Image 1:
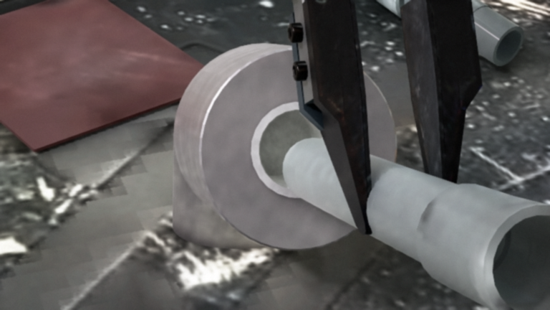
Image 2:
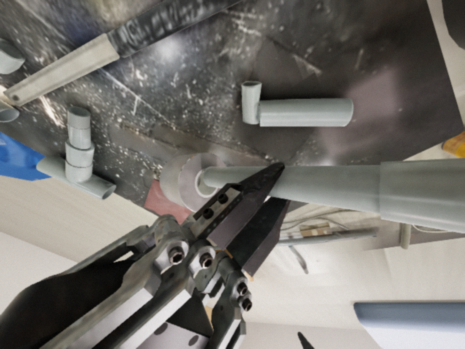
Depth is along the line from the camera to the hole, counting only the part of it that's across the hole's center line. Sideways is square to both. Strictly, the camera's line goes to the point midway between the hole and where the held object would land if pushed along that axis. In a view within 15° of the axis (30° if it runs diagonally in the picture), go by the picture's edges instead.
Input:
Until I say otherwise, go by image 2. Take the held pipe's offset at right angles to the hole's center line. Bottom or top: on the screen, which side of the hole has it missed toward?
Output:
top
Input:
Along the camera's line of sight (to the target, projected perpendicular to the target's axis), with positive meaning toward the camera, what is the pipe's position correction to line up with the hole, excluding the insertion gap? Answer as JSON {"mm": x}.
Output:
{"mm": 1.1}
